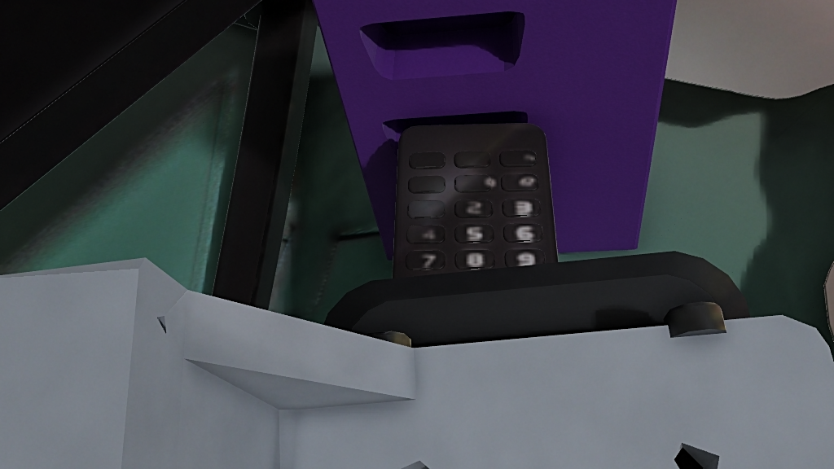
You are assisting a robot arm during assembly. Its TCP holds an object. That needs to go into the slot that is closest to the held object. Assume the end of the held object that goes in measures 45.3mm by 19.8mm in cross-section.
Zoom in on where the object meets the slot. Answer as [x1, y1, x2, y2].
[340, 30, 700, 390]
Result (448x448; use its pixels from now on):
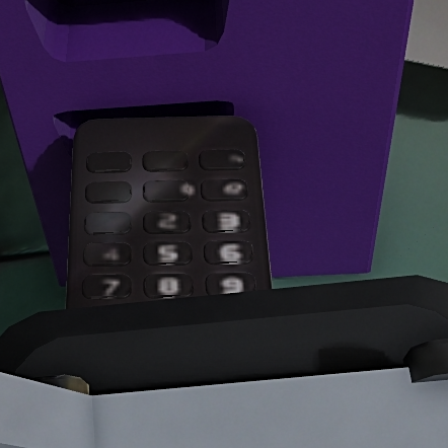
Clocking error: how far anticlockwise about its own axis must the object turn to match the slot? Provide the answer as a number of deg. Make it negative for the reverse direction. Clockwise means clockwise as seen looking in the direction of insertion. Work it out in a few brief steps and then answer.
Across its leading end, its midline runs from (84, 140) to (244, 136)
Matched to the slot, that would run from (85, 144) to (244, 132)
So it's rolled about 5° clockwise
Answer: 5
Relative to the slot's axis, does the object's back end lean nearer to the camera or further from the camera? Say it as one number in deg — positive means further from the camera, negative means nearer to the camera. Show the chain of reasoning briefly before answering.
If it were straight, the object would be seen about 45° from end-on
It's seen about 50° from end-on
Its back end leans 50 - 45 = 5° further from the camera, so its leading end points nearer to the camera
Answer: 5
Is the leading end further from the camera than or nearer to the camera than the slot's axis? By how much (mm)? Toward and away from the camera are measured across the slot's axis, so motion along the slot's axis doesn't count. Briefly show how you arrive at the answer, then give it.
Leading end at (164, 138), slot at (145, 135)
Gap along the axis ≈ 3.4 mm
Pushed straight in, it lands at (164, 128)
Its miss has a component of 6.1 px nearer to the camera
Scale that way ≈ 2.75 px/mm
Offset = 6.1 / 2.75 = 2.2 mm
Answer: Nearer, 2.2 mm
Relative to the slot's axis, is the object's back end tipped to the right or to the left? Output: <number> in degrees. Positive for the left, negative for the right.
-1
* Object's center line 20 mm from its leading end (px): (165, 201)
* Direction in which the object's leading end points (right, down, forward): [0.02, -0.84, 0.55]
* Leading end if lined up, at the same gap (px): (145, 144)
